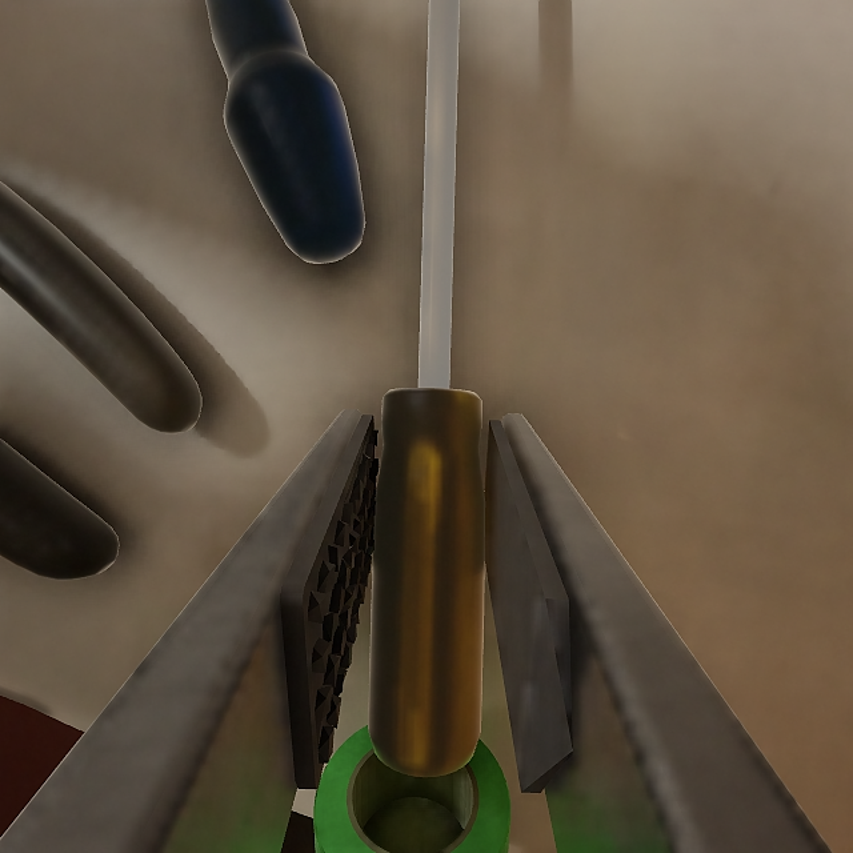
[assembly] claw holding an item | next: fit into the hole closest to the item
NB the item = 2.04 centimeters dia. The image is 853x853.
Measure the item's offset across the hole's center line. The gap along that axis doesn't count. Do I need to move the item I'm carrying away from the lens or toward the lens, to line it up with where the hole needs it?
I need to move it toward the lens.

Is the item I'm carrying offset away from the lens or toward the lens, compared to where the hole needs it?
It's offset away from the lens.

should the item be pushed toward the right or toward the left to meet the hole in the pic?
toward the left

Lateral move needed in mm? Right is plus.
-1.9 mm

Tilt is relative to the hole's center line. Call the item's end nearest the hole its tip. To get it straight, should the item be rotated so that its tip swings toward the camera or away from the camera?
Away from the camera

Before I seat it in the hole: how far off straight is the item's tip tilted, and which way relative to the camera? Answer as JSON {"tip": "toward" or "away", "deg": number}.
{"tip": "toward", "deg": 16}
